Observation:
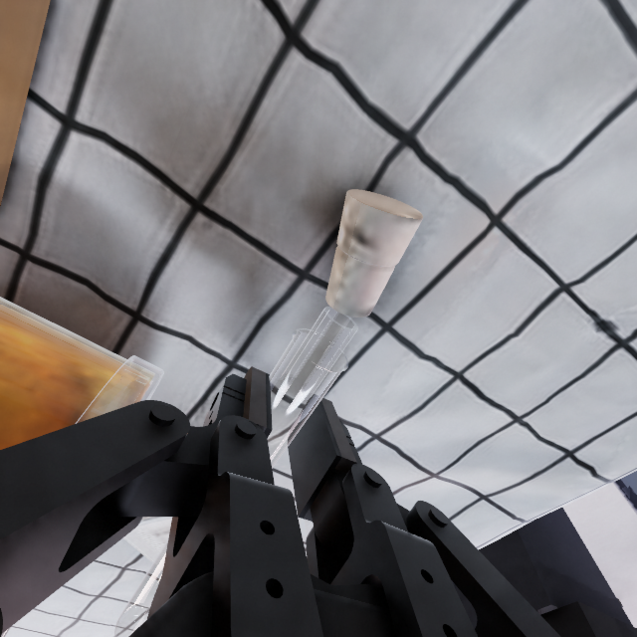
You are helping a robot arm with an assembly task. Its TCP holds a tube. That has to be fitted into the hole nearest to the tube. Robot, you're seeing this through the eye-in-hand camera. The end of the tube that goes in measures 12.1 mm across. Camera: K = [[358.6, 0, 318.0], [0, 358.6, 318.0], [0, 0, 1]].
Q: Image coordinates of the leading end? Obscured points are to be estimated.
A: [341, 318]
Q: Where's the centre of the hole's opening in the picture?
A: [348, 304]
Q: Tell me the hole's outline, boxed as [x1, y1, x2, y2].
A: [327, 293, 368, 316]
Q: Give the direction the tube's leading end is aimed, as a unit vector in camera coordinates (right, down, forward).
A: [0.50, -0.79, -0.36]
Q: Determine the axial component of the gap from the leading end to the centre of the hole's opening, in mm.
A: 4
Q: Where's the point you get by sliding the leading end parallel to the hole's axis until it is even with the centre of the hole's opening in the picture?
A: [345, 306]
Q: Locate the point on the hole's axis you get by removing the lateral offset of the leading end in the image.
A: [344, 316]
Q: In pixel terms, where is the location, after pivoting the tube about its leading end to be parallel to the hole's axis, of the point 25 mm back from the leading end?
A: [319, 378]
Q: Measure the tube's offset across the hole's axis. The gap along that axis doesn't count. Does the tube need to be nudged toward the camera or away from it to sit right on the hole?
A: Away from it
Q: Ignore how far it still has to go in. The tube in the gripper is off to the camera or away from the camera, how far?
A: To the camera, 2 mm.
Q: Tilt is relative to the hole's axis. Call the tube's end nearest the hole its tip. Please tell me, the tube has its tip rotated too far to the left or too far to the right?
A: Too far to the right.
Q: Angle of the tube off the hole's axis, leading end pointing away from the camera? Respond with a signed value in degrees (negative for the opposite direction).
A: 9
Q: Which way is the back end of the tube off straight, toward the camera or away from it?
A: Toward the camera, by 9°.
